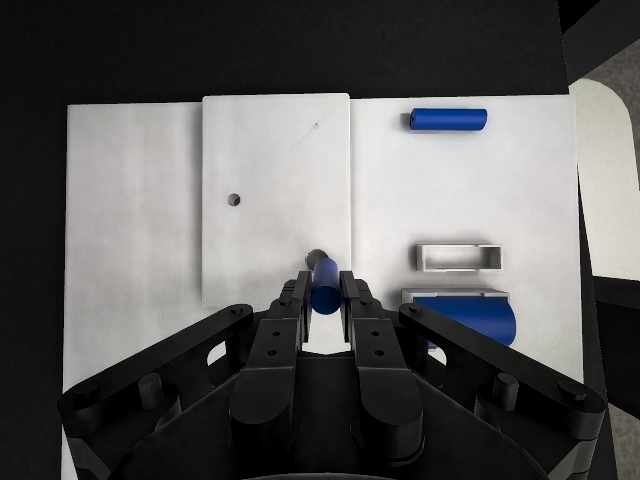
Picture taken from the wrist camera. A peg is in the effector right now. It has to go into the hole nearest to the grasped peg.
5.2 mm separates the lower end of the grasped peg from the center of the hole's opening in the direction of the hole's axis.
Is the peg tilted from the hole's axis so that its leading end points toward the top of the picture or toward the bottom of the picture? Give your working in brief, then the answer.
Leading end at (326, 269)
30 mm back along its center line: (325, 286)
If it were straight, that would be at (325, 273)
The difference has a component of 13.4 px toward the bottom of the picture
At about 1.75 px/mm, that's 13.4 / 1.75 = 7.7 mm
Its tail end leans asin(7.7 / 30) = 15° that way, so its leading end points toward the top of the picture
So: Up
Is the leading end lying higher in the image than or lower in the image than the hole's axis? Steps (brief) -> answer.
Leading end at (326, 269), hole at (316, 261)
Gap along the axis ≈ 5.2 mm
Pushed straight in, it lands at (326, 268)
Its miss has a component of 7.1 px toward the bottom of the picture
Scale that way ≈ 1.44 px/mm
Offset = 7.1 / 1.44 = 4.9 mm
So: Lower
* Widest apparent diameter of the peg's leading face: 24 px
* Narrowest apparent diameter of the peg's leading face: 22 px
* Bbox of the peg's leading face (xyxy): [314, 257, 338, 280]
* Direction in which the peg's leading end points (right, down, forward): [0.03, -0.23, 0.97]
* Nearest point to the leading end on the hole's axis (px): (316, 261)
